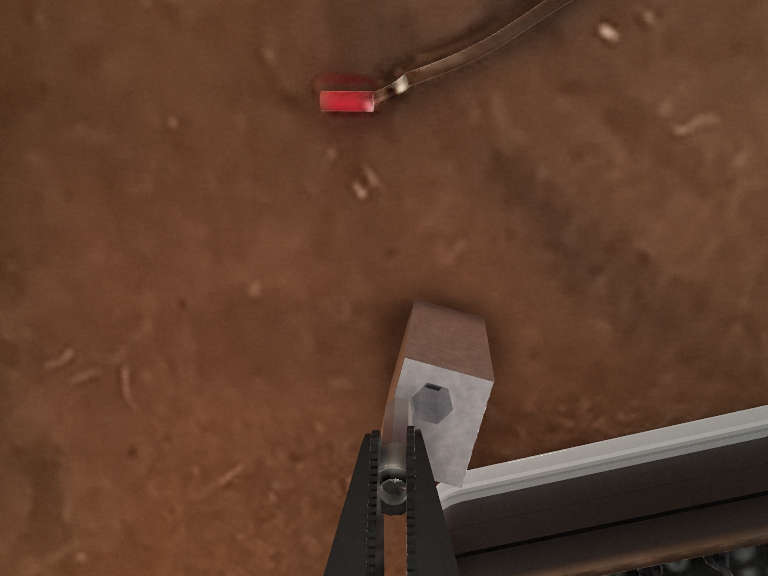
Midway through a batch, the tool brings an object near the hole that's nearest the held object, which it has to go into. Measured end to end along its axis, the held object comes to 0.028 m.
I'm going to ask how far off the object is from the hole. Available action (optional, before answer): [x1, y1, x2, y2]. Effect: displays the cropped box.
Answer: [300, 340, 490, 530]
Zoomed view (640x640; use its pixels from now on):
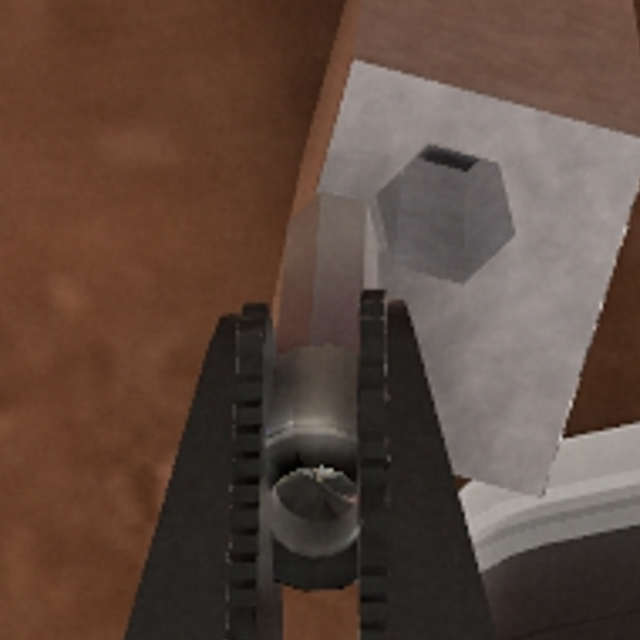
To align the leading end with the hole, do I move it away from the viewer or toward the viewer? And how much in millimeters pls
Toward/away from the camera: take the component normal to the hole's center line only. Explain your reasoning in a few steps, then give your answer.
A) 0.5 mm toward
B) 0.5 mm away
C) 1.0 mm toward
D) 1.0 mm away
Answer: Leading end at x=333, y=233, hole at x=445, y=214
Gap along the axis ≈ 6.7 mm
Pushed straight in, it lands at x=341, y=184
Its miss has a component of 18.1 px toward the viewer
Scale that way ≈ 18.25 px/mm
Offset = 18.1 / 18.25 = 1.0 mm
So: D
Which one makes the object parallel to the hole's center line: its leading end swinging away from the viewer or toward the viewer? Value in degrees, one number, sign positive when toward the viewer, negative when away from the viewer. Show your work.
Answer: Leading end at x=333, y=233
20 mm back along its center line: x=322, y=416
If it were straight, that would be at x=305, y=409
The difference has a component of 5.5 px away from the viewer
At about 21.95 px/mm, that's 5.5 / 21.95 = 0.3 mm
Its tail end leans asin(0.3 / 20) = 1° that way, so its leading end points toward the viewer
So: -1
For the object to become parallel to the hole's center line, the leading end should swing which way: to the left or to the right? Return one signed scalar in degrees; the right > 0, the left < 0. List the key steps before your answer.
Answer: Leading end at x=333, y=233
20 mm back along its center line: x=322, y=416
If it were straight, that would be at x=305, y=409
The difference has a component of 17.5 px to the right
At about 23.78 px/mm, that's 17.5 / 23.78 = 0.7 mm
Its tail end leans asin(0.7 / 20) = 2° that way, so its leading end points to the left
So: 2
